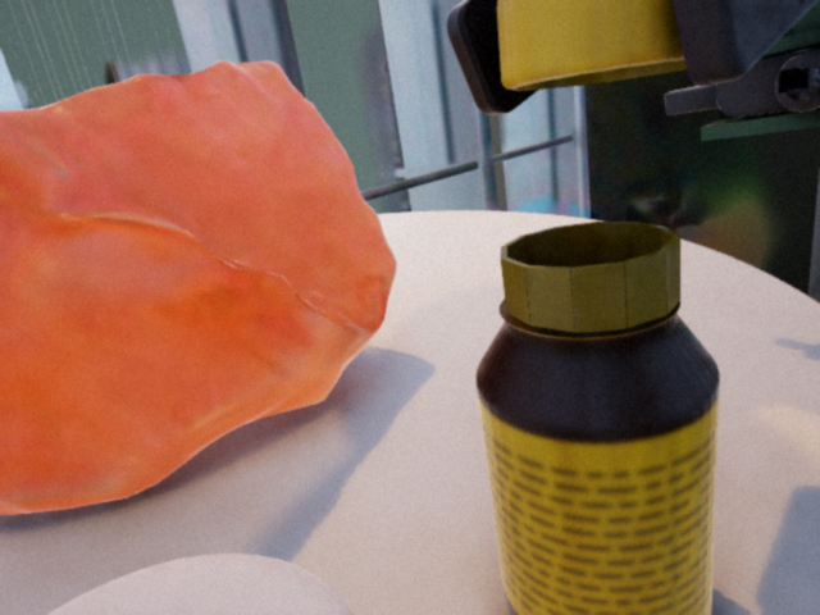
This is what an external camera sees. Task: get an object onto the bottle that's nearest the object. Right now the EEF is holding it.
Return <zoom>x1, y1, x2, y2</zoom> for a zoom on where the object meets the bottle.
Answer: <zoom>340, 0, 780, 440</zoom>
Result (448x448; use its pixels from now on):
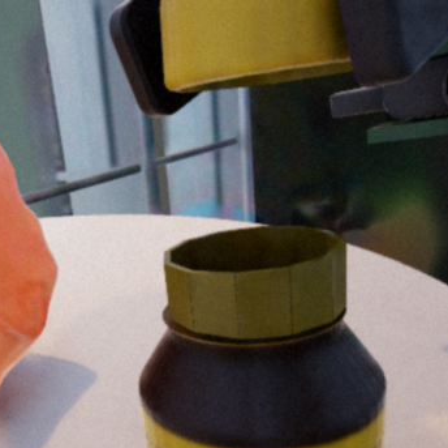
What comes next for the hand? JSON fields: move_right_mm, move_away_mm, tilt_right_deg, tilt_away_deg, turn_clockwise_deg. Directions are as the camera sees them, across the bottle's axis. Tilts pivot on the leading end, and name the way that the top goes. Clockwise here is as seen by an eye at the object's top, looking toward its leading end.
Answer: {"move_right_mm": -7.6, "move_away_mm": 3.3, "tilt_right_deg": -1, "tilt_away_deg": -4, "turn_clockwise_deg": 0}
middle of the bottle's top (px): (248, 246)
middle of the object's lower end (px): (284, 77)
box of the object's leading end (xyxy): [166, 54, 420, 95]
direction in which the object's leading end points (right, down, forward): [0.13, 0.95, 0.28]
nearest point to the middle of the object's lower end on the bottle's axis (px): (240, 84)
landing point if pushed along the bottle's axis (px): (288, 248)
